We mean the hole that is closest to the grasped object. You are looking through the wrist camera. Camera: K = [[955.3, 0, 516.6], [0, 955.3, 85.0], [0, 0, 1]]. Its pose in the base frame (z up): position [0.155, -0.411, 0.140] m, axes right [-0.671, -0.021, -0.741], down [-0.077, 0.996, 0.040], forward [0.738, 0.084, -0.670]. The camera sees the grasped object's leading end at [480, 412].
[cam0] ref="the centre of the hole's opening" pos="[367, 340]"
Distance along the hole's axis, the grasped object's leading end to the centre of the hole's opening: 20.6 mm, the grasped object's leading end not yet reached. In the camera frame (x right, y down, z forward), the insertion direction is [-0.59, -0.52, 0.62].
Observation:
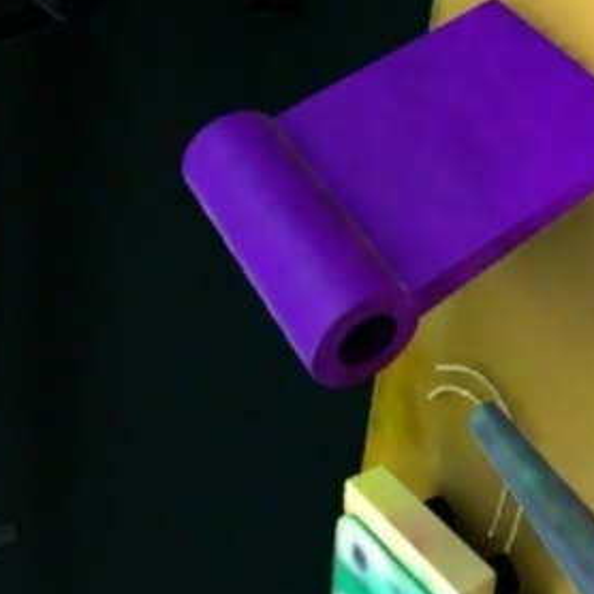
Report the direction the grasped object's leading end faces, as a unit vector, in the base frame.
[0.84, -0.53, 0.08]
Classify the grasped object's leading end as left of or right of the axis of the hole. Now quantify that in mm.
right, 7 mm
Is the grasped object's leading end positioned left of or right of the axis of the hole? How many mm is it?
right, 7 mm
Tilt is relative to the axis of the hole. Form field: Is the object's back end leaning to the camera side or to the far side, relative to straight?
The back end leans 7° to the far side.
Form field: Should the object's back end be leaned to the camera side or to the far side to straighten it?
The back end should be leaned 7° to the camera side.
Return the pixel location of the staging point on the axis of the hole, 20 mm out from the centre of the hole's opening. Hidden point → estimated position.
[434, 433]
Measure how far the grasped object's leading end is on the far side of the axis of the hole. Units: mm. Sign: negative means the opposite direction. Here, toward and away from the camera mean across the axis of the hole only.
3
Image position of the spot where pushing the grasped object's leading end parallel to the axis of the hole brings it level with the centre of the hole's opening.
[409, 321]
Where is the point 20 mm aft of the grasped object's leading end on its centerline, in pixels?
[565, 523]
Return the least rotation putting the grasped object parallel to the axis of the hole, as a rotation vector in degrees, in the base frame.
[2, 4, 5]
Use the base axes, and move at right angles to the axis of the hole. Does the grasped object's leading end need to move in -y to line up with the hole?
no
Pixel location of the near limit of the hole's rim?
[355, 325]
